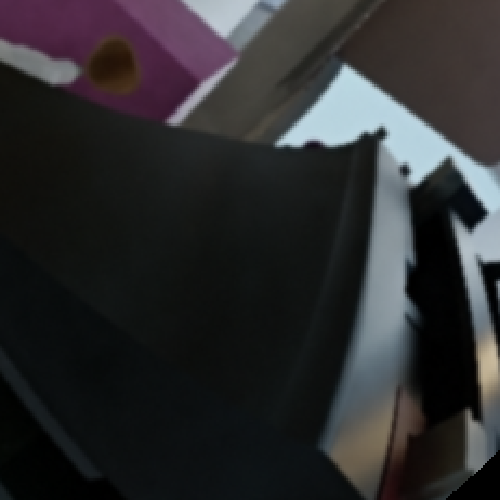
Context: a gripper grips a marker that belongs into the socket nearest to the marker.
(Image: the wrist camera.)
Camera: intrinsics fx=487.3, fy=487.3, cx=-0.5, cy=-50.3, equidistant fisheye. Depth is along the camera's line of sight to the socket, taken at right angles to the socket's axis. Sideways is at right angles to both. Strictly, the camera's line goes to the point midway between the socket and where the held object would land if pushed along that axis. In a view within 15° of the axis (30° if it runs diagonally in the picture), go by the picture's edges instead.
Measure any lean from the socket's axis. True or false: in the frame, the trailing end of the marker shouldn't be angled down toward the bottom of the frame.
False
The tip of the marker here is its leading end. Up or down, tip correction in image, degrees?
Up 8°
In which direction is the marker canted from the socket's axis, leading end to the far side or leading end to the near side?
Near side
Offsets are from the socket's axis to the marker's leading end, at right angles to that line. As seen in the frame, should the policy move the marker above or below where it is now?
Below
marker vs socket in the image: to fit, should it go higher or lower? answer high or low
low
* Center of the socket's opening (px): [113, 66]
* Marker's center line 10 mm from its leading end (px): [52, 72]
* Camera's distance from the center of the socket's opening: 12.2 cm
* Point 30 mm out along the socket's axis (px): [47, 87]
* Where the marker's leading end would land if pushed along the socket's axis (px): [109, 62]
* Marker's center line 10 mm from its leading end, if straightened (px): [58, 77]
